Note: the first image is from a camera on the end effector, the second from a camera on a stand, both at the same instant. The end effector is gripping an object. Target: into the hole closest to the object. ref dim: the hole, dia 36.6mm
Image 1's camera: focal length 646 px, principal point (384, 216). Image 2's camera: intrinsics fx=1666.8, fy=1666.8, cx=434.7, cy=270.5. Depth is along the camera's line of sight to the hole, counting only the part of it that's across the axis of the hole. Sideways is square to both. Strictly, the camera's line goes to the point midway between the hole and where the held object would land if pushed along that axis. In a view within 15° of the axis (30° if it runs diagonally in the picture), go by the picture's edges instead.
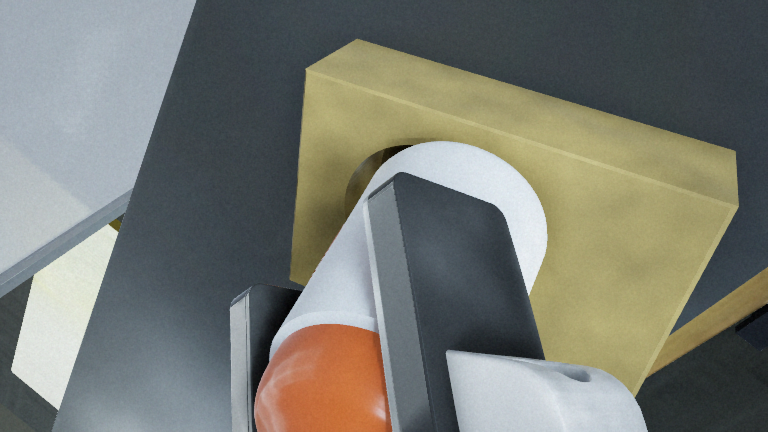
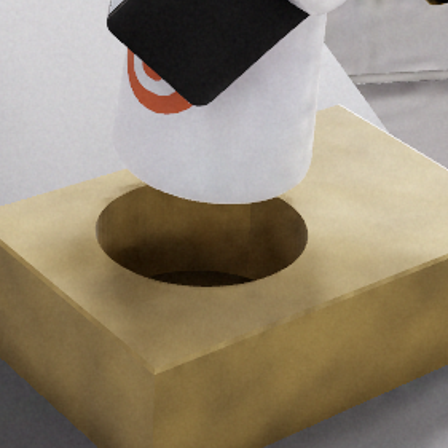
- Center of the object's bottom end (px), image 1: (456, 218)
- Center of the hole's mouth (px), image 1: (421, 225)
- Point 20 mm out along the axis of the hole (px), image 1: (383, 276)
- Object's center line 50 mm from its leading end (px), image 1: (354, 424)
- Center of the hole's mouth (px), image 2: (202, 229)
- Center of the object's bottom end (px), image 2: (210, 158)
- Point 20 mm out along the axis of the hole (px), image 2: (205, 127)
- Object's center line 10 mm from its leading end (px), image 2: (217, 109)
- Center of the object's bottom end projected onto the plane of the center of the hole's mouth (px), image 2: (209, 194)
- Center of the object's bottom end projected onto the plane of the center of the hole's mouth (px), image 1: (467, 201)
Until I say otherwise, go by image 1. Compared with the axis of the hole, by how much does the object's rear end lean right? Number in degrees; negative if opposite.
5
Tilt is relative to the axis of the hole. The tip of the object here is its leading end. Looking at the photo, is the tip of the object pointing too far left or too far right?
It's pointing too far left.
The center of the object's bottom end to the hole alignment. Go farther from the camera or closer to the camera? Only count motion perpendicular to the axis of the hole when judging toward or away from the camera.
Farther
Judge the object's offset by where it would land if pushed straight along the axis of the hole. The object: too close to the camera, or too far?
Too close
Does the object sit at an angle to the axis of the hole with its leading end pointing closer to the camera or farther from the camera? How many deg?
Closer, 2°
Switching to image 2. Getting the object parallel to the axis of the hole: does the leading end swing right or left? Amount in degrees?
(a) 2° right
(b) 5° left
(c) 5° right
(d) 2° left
c
